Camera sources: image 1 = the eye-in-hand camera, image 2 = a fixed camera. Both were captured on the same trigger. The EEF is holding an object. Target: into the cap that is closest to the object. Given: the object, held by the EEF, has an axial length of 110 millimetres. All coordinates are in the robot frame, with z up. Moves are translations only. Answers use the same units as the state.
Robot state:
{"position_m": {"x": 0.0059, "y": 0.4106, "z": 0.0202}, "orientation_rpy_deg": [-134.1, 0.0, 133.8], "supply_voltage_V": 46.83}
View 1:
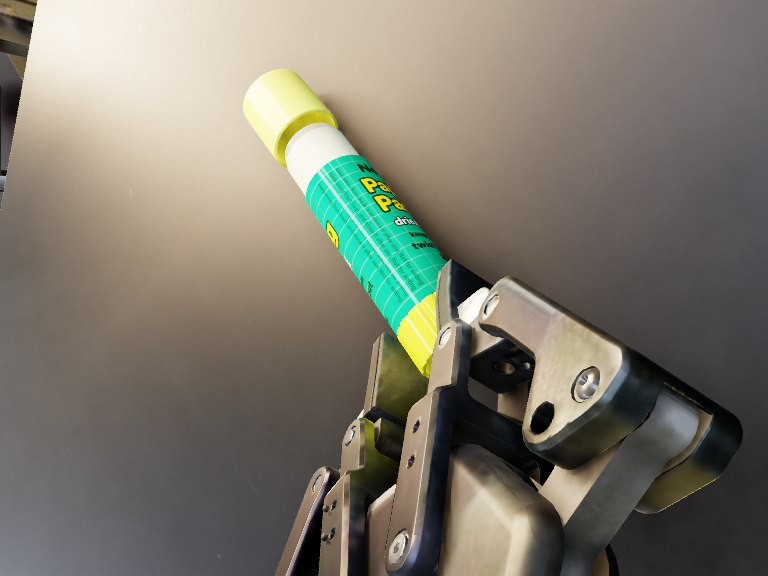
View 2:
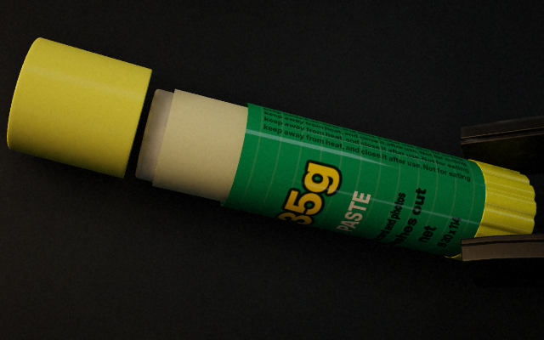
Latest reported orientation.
[-134.1, 0.0, 133.8]
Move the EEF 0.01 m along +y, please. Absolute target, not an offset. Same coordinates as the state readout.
{"x": 0.0059, "y": 0.4206, "z": 0.0202}
